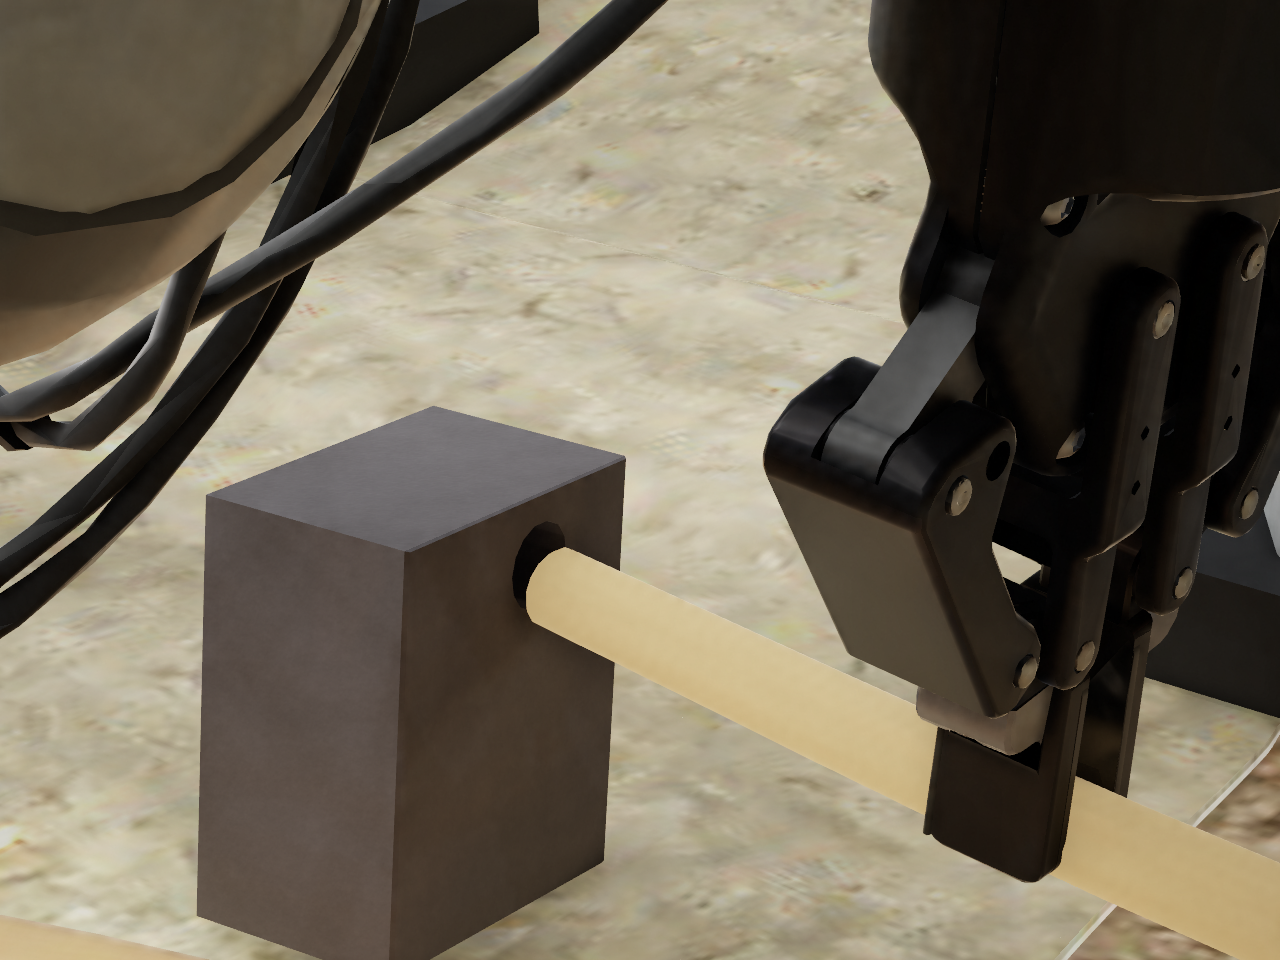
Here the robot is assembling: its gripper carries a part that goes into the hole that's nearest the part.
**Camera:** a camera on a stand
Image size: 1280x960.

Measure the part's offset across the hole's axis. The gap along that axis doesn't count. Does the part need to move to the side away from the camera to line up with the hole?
No

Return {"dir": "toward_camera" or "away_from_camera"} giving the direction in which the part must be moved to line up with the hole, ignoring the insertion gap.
{"dir": "toward_camera"}

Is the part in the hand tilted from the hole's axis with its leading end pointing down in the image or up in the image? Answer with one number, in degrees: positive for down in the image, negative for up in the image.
-7

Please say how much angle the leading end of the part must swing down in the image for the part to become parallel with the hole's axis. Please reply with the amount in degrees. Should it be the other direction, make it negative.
7

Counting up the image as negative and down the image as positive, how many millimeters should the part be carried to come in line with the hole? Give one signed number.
-2.5 mm

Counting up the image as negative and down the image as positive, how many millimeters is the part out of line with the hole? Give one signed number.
+2.5 mm
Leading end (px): (547, 583)
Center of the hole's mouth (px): (539, 565)
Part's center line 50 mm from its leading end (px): (790, 690)
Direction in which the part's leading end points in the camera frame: [-0.80, -0.33, 0.50]

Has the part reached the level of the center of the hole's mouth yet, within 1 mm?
Yes
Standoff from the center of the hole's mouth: 0.8 mm
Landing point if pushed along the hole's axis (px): (543, 582)
